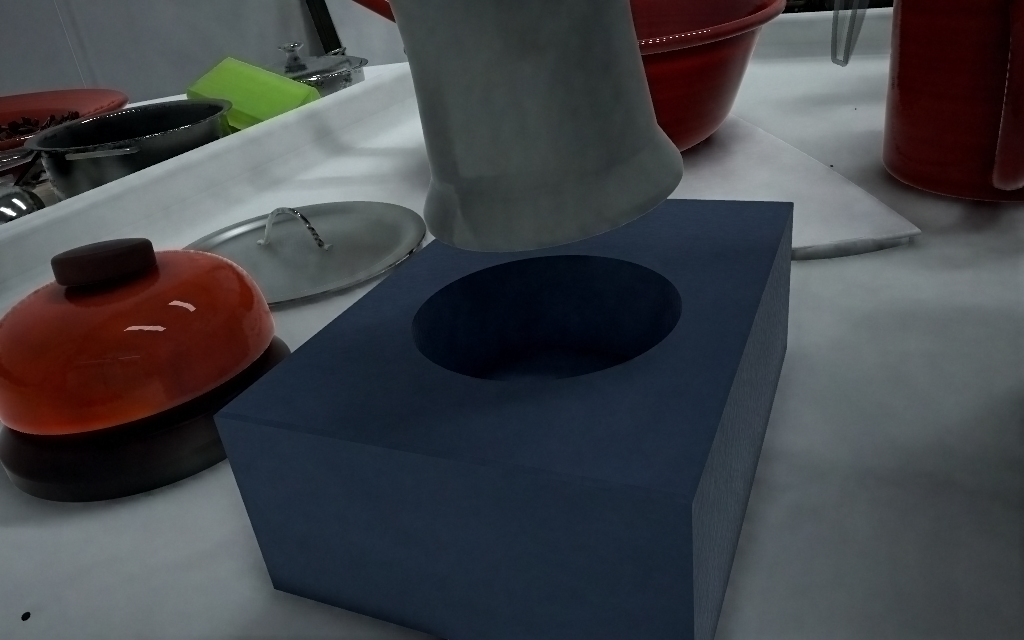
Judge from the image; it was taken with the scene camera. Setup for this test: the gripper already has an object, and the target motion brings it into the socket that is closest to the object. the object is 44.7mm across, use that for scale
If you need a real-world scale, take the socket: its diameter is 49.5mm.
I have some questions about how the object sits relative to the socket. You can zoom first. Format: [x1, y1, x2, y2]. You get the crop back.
[240, 0, 830, 590]
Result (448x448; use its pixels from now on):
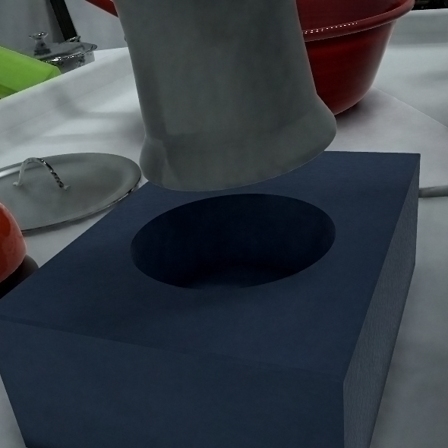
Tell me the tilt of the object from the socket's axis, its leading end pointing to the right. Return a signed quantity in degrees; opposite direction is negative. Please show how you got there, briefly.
Leading end at (237, 147)
20 mm back along its center line: (218, 59)
If it were straight, that would be at (228, 56)
The difference has a component of 9.9 px to the left
At about 4.75 px/mm, that's 9.9 / 4.75 = 2.1 mm
Its tail end leans asin(2.1 / 20) = 6° that way, so its leading end points to the right
Final answer: 6
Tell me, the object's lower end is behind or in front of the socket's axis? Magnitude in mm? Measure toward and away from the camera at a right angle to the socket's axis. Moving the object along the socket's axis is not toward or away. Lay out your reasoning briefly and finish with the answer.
Leading end at (237, 147), socket at (231, 234)
Gap along the axis ≈ 21.5 mm
Pushed straight in, it lands at (245, 231)
Its miss has a component of 1.5 px away from the viewer
Scale that way ≈ 1.84 px/mm
Offset = 1.5 / 1.84 = 0.8 mm
Final answer: behind, 0.8 mm
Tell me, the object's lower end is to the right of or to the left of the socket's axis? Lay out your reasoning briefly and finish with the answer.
Leading end at (237, 147), socket at (231, 234)
Gap along the axis ≈ 21.5 mm
Pushed straight in, it lands at (245, 231)
Its miss has a component of 14.5 px to the right
Scale that way ≈ 4.12 px/mm
Offset = 14.5 / 4.12 = 3.5 mm
Final answer: right
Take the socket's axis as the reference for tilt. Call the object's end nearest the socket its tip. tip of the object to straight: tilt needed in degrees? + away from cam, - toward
-2°
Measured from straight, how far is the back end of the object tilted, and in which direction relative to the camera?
2°, toward the camera
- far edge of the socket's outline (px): (228, 195)
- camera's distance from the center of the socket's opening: 14.4 cm
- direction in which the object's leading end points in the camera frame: [0.22, 0.85, 0.48]
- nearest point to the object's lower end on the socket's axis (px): (221, 150)
